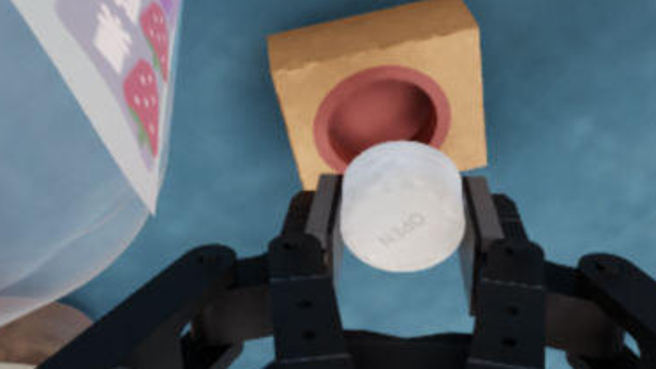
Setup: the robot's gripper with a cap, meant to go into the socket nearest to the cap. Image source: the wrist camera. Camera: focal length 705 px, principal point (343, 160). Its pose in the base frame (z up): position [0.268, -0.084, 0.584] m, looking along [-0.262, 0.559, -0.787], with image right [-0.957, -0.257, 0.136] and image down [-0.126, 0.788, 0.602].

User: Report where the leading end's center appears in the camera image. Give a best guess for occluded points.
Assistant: (401, 189)
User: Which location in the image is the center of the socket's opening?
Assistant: (382, 126)
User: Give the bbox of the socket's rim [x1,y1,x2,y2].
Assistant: [326, 78, 437, 171]
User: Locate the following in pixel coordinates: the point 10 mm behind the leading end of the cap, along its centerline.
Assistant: (401, 212)
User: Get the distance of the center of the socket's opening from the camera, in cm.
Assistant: 21.7 cm
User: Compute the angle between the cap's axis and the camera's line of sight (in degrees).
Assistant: 39
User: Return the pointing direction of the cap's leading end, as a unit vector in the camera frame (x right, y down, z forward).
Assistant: [0.06, -0.60, 0.80]
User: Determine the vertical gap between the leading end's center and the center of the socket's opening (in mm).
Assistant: 27
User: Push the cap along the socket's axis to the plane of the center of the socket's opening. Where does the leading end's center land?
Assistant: (384, 133)
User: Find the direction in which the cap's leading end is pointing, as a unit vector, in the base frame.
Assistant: [-0.19, -0.04, -0.98]
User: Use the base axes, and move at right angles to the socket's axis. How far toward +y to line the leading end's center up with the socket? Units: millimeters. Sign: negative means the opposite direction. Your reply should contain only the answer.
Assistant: -2
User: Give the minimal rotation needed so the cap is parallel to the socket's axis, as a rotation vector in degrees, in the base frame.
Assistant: [3, -11, 0]
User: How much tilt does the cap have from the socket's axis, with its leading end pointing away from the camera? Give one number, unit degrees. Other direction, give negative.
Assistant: 4
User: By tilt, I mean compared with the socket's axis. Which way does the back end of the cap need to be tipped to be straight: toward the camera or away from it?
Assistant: The back end needs to be tipped away from the camera.
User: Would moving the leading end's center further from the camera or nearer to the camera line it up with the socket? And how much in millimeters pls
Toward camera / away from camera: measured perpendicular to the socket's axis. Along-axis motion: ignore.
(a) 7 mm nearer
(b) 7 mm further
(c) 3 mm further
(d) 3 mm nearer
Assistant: d
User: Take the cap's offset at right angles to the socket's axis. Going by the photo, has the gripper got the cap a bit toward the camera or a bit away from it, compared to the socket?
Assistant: A bit away from the camera, 3 mm.
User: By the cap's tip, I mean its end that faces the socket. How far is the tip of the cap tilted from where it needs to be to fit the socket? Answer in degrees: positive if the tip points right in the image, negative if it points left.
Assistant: +11°
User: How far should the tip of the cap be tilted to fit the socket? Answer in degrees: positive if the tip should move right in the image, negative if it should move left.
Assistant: -11°
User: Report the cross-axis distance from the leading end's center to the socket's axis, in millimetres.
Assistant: 3
